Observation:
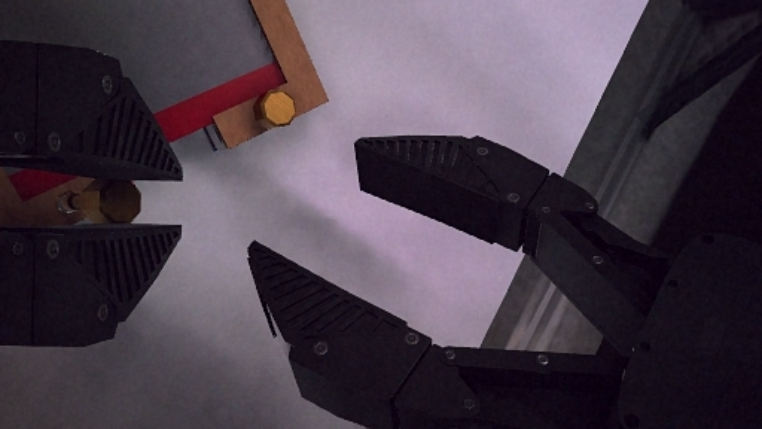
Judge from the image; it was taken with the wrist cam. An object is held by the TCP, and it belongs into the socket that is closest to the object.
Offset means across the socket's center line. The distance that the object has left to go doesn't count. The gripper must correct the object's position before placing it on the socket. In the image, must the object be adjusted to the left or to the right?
To the right
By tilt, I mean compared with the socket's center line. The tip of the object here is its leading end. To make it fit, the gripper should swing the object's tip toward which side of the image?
Right
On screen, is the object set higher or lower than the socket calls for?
higher
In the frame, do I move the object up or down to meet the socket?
down
